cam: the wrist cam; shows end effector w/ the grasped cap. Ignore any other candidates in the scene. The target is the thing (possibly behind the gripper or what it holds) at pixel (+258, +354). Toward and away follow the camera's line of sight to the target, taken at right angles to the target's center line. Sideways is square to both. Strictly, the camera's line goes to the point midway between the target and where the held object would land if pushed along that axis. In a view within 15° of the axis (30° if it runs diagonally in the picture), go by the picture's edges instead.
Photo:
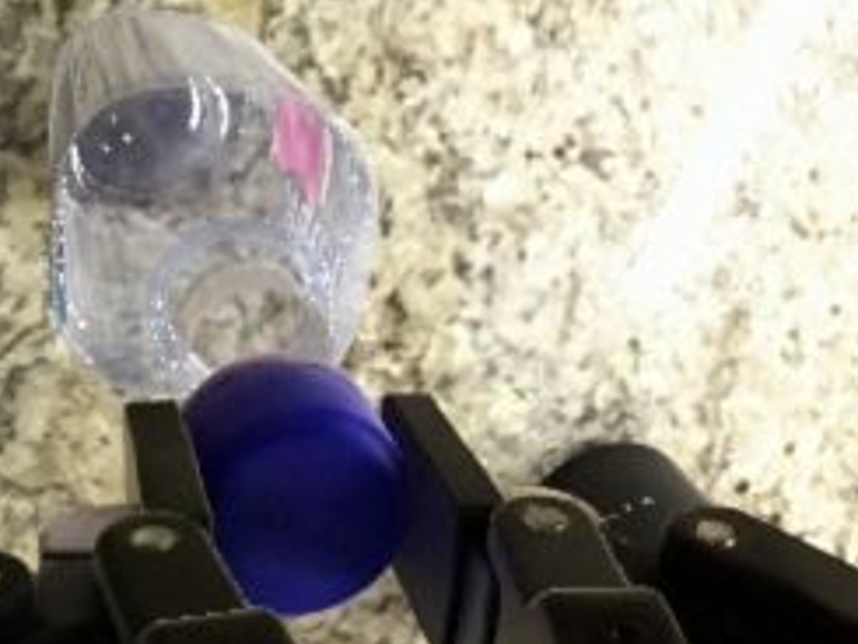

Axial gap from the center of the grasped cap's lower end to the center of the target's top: 23 mm
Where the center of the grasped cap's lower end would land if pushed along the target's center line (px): (247, 384)
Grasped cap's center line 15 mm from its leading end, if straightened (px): (293, 508)

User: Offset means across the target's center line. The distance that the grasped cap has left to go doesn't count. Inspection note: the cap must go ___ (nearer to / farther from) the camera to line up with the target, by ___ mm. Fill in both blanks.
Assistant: Nearer to, 4 mm

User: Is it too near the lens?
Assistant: No

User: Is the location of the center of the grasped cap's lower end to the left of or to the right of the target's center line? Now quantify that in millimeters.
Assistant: 3 mm left

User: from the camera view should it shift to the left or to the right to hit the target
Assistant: to the right

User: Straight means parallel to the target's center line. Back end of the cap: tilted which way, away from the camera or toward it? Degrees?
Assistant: Toward the camera, 4.2°

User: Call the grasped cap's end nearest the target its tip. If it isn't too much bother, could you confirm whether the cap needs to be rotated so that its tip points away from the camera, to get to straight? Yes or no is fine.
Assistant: No
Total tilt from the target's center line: 4.4°
